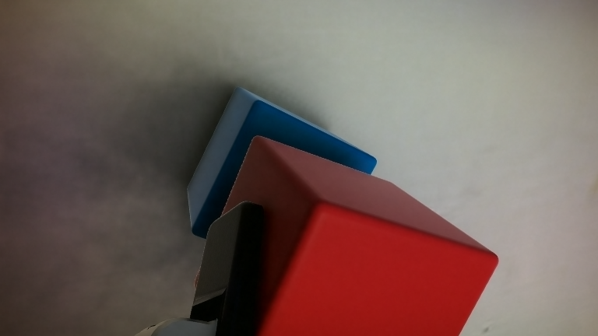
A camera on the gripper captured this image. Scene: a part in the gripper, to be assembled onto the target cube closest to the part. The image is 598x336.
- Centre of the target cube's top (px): (288, 196)
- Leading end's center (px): (296, 230)
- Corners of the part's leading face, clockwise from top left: (253, 132), (392, 181), (330, 309), (191, 283)
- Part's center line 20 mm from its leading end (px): (320, 263)
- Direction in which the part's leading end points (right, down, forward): [-0.33, -0.32, 0.89]
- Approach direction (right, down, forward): [-0.26, -0.26, 0.93]
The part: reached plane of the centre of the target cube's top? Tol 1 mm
No
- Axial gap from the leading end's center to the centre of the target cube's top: 17.3 mm
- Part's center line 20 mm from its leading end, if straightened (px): (315, 259)
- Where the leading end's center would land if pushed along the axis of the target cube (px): (283, 211)
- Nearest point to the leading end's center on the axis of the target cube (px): (302, 214)
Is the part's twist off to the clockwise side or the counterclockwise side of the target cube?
counterclockwise
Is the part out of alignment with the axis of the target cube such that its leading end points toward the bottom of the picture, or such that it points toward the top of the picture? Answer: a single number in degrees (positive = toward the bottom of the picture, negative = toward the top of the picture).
-3.9
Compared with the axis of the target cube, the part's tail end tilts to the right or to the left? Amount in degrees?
3.8° right
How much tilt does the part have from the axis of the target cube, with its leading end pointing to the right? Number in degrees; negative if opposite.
-3.8
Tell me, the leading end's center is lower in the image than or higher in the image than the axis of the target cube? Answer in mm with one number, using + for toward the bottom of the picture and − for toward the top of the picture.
5.1
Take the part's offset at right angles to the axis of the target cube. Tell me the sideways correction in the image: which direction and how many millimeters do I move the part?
Right, 1.9 mm
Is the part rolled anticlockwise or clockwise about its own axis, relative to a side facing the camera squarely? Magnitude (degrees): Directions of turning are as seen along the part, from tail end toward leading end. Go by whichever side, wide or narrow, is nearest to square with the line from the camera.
34.4° anticlockwise
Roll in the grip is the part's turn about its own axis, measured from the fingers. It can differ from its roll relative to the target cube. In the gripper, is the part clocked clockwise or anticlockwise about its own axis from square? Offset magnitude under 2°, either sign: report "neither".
Anticlockwise
